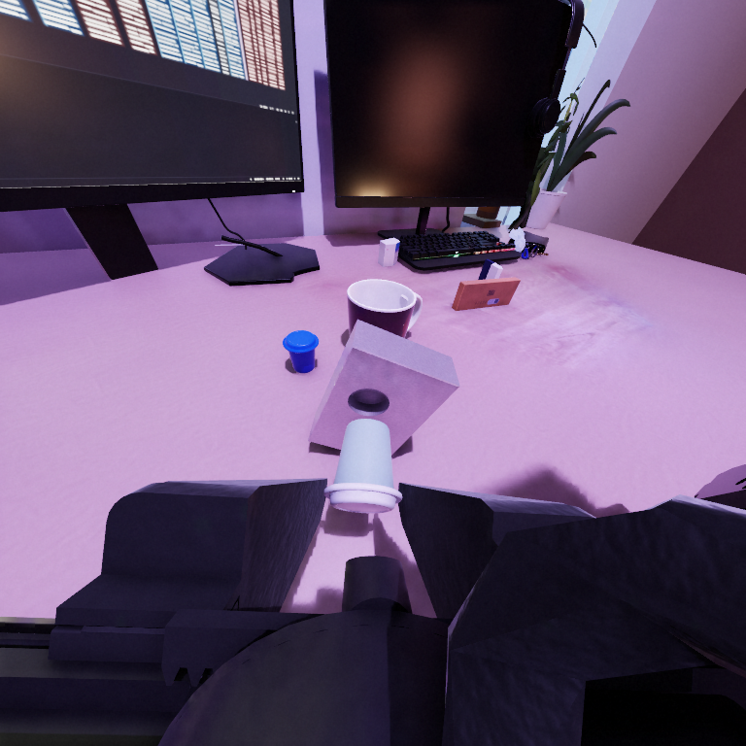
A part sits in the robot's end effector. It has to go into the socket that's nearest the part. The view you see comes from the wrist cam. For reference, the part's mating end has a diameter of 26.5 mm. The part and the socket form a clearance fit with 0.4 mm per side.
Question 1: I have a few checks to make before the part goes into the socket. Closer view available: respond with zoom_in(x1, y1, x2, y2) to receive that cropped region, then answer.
zoom_in(230, 310, 440, 520)
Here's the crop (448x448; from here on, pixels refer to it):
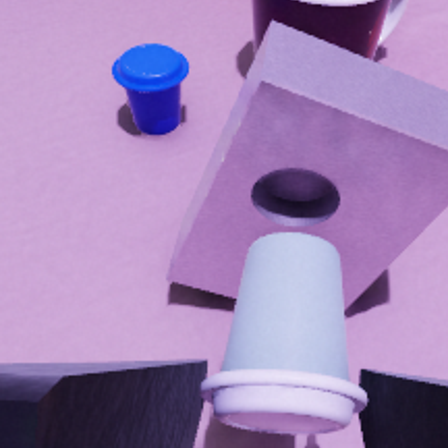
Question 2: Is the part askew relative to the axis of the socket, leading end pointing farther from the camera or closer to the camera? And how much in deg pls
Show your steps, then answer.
If it were straight, the part would be seen about 55° from end-on
It's seen about 65° from end-on
Its tail end leans 65 - 55 = 10° farther from the camera, so its leading end points closer to the camera
Final answer: closer, 10°
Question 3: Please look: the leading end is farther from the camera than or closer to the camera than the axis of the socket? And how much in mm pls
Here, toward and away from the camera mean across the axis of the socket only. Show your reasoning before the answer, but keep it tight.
Leading end at (294, 251), socket at (295, 199)
Gap along the axis ≈ 22.2 mm
Pushed straight in, it lands at (299, 189)
Its miss has a component of 9.6 px closer to the camera
Scale that way ≈ 2.16 px/mm
Offset = 9.6 / 2.16 = 4.4 mm
Final answer: closer, 4.4 mm
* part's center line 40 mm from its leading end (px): (282, 415)
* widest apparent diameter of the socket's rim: 89 px
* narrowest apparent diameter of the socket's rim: 58 px
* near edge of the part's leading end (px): (296, 230)
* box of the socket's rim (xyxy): [251, 168, 339, 226]
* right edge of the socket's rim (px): (339, 202)
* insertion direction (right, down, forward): [0.05, -0.67, 0.74]
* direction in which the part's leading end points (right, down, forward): [0.05, -0.79, 0.61]
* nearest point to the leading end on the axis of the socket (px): (290, 260)
